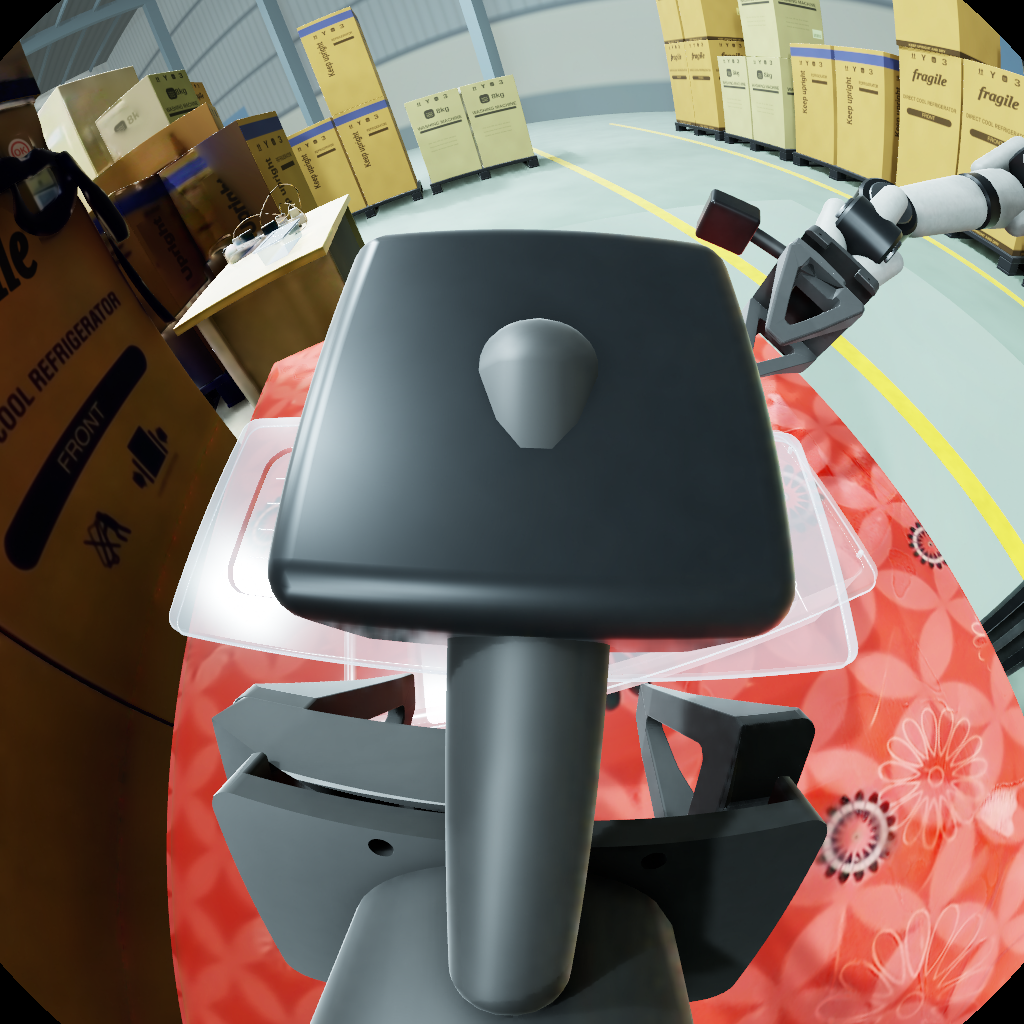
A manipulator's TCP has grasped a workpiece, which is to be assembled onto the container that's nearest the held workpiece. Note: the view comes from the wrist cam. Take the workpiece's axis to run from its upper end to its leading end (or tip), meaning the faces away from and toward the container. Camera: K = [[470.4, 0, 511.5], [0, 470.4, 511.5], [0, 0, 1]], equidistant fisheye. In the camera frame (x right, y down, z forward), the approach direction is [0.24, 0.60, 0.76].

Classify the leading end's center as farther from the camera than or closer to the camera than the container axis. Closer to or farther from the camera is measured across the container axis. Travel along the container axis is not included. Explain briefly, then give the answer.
Leading end at (508, 532), container at (596, 569)
Gap along the axis ≈ 53.3 mm
Pushed straight on, it lands at (534, 594)
Its miss has a component of 6.0 px closer to the camera
Scale that way ≈ 1.75 px/mm
Offset = 6.0 / 1.75 = 3.4 mm
So: Closer
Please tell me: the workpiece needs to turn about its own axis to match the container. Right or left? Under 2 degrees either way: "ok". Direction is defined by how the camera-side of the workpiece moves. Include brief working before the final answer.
Across its leading end, its midline runs from (211, 518) to (825, 541)
Matched to the container, that would run from (194, 583) to (799, 479)
So it's rolled about 14° left
So: Right
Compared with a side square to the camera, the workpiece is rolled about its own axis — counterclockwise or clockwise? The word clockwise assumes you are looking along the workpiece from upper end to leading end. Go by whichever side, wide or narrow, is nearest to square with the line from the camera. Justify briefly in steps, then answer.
Across its leading end, its midline runs from (211, 518) to (825, 541)
Square to the camera, that would run from (201, 549) to (814, 510)
So it's rolled about 7° clockwise
So: Clockwise
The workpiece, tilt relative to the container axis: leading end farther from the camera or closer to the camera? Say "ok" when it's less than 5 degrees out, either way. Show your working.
Leading end at (508, 532)
10 mm back along its center line: (507, 519)
If it were straight, that would be at (501, 517)
The difference has a component of 2.8 px closer to the camera
At about 2.02 px/mm, that's 2.8 / 2.02 = 1.4 mm
Its upper end leans asin(1.4 / 10) = 8° that way, so its leading end points farther from the camera
So: Farther
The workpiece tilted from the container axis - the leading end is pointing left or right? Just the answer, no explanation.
Left
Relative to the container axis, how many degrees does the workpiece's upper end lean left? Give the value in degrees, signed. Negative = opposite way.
-11
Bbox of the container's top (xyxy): [343, 426, 884, 736]
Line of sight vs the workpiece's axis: 30 degrees
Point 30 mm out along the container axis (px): (590, 535)
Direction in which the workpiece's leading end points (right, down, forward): [0.03, 0.54, 0.84]
